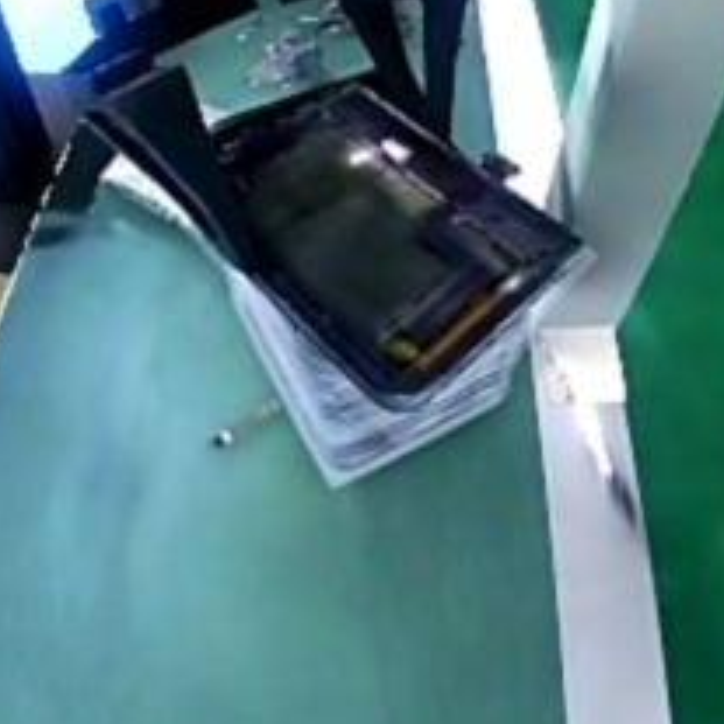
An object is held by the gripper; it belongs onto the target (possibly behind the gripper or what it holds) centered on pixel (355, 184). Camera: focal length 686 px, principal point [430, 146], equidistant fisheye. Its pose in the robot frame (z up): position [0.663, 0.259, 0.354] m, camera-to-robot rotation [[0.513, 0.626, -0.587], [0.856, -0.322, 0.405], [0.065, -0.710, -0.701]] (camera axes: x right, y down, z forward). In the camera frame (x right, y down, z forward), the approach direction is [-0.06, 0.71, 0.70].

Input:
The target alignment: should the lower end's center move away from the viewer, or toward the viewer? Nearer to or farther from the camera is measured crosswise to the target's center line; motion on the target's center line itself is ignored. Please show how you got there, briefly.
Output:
Lower end at [371, 229], target at [355, 184]
Gap along the axis ≈ 3.5 mm
Pushed straight on, it lands at [371, 235]
Its miss has a component of 51.0 px toward the viewer
Scale that way ≈ 2.07 px/mm
Offset = 51.0 / 2.07 = 24.6 mm
So: Away
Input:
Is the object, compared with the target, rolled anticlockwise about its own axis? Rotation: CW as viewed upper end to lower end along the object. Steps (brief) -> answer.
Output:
Across its lower end, its midline runs from [258, 309] to [465, 160]
Matched to the target, that would run from [238, 281] to [488, 181]
So it's rolled about 15° anticlockwise
So: Yes
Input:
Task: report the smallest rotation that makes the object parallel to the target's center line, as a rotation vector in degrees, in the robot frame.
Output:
[1, 1, 0]
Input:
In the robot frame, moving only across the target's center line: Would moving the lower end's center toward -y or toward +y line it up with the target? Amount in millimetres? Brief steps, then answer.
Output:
Move to the right ≈ -5.4 mm, along [0.45, 0.89, 0.00]
Move away from the viewer ≈ 24.7 mm, along [-0.89, 0.45, 0.00]
y: -5.4 × 0.89 + 24.7 × 0.45 = 6.3 mm
So: +y, 6.3 mm
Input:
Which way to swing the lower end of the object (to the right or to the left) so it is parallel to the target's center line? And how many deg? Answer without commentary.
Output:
0 degrees
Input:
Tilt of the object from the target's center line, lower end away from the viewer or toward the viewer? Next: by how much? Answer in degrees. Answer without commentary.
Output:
Toward, 1 degree
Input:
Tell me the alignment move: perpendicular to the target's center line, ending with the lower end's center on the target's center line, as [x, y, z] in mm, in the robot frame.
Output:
[-24.5, 6.3, 0.0]
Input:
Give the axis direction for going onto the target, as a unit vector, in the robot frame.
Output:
[0.00, 0.00, -1.00]
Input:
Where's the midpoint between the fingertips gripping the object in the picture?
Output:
[349, 202]
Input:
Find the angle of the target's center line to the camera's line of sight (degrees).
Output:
42 degrees
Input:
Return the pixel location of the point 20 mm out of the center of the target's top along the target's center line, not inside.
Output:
[355, 147]
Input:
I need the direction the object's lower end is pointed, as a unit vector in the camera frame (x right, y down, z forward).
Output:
[-0.07, 0.72, 0.69]
